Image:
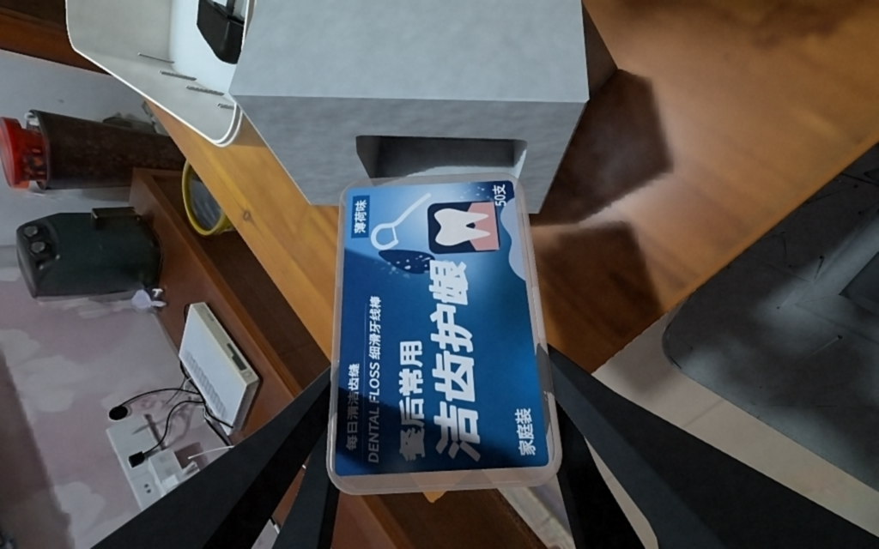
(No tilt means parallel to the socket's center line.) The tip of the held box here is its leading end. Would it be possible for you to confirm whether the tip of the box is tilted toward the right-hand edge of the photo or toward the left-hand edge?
It is tilted toward the left-hand edge.
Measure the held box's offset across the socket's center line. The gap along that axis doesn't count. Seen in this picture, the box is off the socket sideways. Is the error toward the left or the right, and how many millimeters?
Toward the left, 2 mm
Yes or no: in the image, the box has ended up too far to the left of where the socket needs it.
Yes
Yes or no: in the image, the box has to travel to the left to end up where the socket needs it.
No
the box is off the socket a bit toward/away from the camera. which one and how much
toward, 7 mm
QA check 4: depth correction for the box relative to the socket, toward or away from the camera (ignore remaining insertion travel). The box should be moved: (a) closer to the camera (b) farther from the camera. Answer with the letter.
b
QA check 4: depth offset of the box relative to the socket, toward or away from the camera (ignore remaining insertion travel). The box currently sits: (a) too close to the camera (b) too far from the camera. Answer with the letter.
a
